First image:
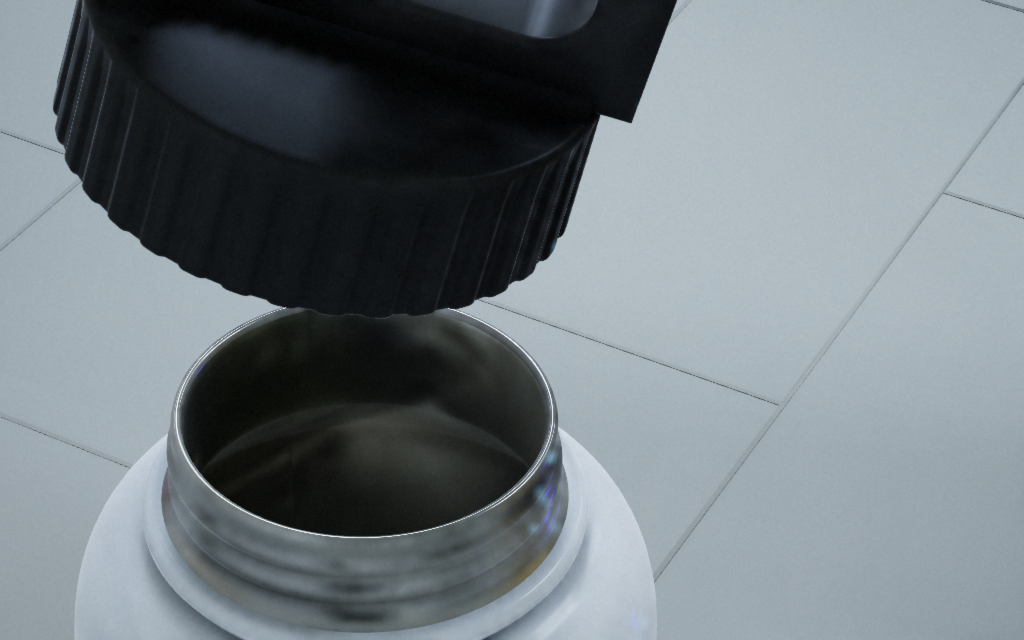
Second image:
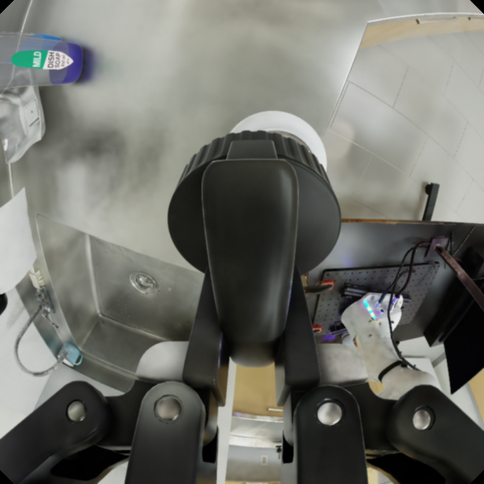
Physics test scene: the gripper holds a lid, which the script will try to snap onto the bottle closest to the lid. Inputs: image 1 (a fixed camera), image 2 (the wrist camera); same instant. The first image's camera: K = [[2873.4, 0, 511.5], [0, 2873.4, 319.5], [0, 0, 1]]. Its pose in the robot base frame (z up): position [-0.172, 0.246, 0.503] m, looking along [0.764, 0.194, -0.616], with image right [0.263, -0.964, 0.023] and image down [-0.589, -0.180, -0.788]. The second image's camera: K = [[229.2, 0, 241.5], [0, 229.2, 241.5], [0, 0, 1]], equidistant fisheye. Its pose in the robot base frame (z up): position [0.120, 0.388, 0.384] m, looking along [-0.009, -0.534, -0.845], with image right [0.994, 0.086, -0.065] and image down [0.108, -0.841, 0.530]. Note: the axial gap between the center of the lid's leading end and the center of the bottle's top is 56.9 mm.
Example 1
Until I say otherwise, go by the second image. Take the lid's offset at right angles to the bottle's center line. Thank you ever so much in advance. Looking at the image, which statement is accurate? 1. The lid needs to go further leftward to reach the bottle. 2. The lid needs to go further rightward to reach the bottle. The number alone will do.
2
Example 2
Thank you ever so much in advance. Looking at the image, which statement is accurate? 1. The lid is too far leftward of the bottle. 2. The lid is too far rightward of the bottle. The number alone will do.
1
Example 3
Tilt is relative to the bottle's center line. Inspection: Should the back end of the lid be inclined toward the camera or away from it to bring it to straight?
The back end should be inclined 13° toward the camera.
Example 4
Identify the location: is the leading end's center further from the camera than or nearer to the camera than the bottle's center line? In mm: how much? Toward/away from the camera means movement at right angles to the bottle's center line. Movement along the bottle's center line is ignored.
Nearer, 5 mm
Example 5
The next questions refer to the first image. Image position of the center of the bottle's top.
(365,410)
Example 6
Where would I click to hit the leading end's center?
(315,146)
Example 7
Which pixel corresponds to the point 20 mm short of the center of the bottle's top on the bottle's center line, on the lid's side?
(364,303)
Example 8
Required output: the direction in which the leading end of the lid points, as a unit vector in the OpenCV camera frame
[-0.24, 0.75, 0.62]
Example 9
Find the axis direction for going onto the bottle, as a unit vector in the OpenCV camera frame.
[-0.02, 0.79, 0.62]
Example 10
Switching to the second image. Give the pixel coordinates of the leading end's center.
(254,203)
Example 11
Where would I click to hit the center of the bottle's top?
(277,176)
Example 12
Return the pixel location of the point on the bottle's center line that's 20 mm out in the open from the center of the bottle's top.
(280,185)
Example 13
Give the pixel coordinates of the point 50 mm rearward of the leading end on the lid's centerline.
(252,302)
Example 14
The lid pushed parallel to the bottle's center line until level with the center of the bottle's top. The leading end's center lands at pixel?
(255,171)
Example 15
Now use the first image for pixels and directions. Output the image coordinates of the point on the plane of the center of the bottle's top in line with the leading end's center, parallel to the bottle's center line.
(322,473)
